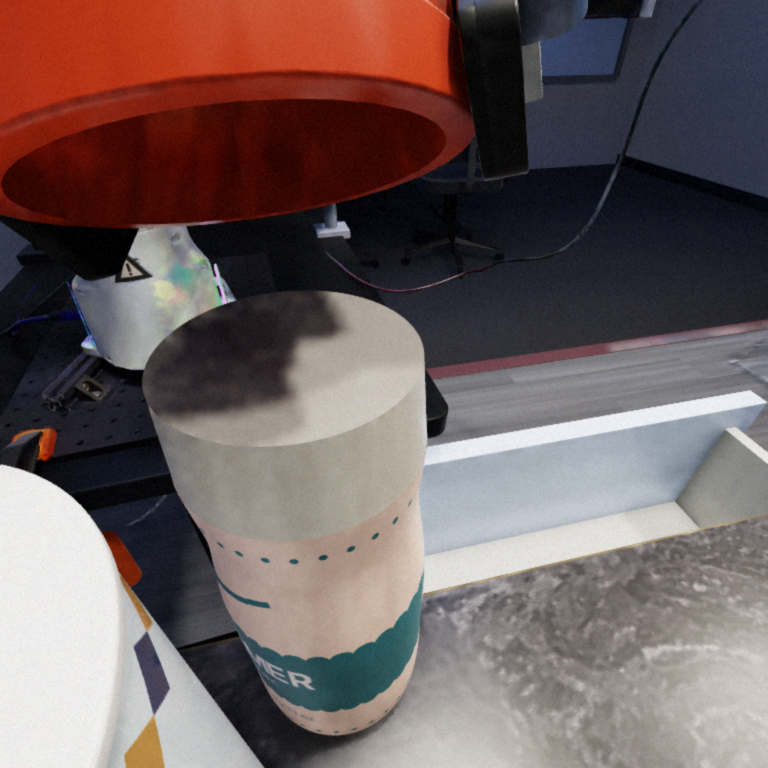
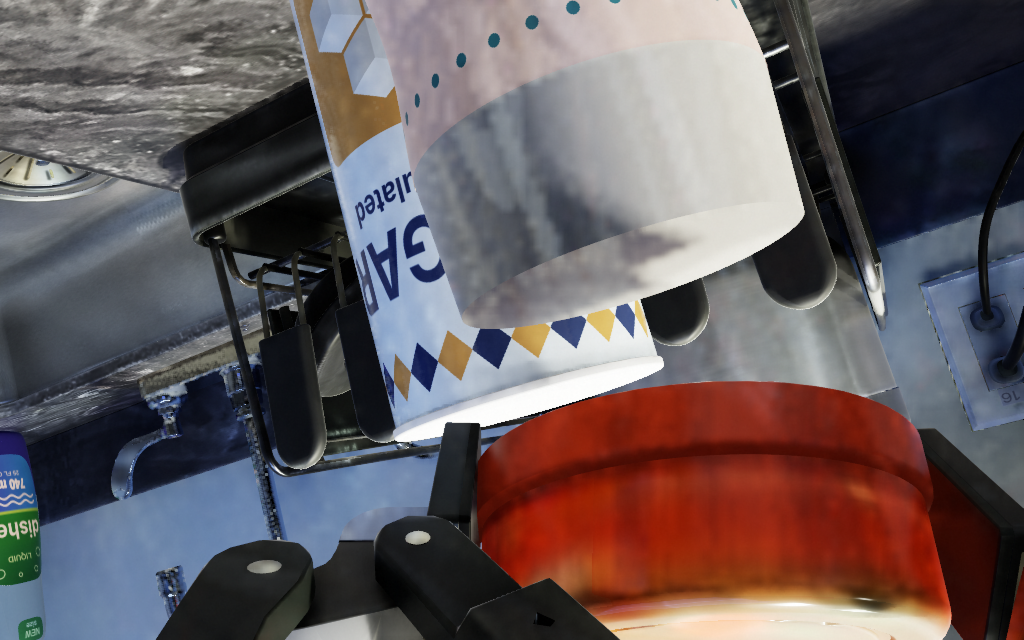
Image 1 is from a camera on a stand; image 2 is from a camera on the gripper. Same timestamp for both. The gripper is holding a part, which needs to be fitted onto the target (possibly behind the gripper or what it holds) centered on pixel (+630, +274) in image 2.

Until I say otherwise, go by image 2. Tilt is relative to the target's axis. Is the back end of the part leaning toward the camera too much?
Yes
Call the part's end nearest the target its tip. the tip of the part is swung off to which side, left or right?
right
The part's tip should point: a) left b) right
a
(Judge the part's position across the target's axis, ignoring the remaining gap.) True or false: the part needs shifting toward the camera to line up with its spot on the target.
True
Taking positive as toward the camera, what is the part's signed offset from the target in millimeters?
-4.8 mm
